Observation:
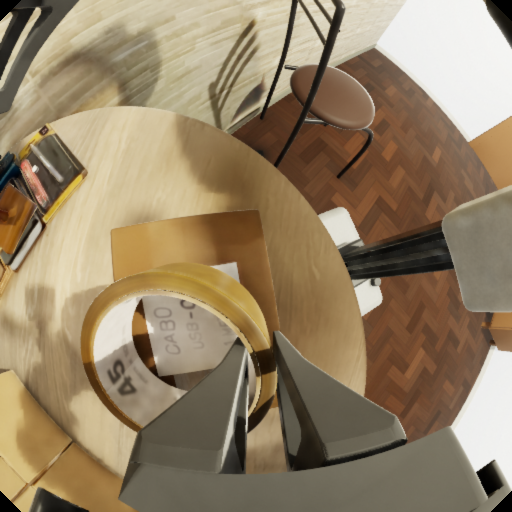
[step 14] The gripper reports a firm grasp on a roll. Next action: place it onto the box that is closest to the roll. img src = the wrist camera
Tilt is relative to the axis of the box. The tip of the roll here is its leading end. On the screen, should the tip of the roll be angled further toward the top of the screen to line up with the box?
No
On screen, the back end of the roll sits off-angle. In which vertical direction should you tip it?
Up
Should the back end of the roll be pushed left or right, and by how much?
Right, 7°
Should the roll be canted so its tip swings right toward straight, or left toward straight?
Left
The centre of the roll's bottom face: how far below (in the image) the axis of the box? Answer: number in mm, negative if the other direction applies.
6.5
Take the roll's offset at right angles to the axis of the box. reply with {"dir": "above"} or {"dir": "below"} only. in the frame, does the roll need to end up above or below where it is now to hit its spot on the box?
{"dir": "above"}
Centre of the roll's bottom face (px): (189, 340)
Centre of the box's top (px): (196, 325)
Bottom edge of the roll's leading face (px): (195, 401)
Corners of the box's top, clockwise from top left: (111, 229), (259, 209), (289, 406), (146, 426)
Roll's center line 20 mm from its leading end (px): (180, 355)
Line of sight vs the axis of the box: 10°
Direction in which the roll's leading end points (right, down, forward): [-0.04, -0.06, 1.00]
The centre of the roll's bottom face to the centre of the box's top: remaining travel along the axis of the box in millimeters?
Hard to tell when looking along the axis: about 8 to 25 mm. A side view would settle it.
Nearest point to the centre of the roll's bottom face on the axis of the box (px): (194, 330)
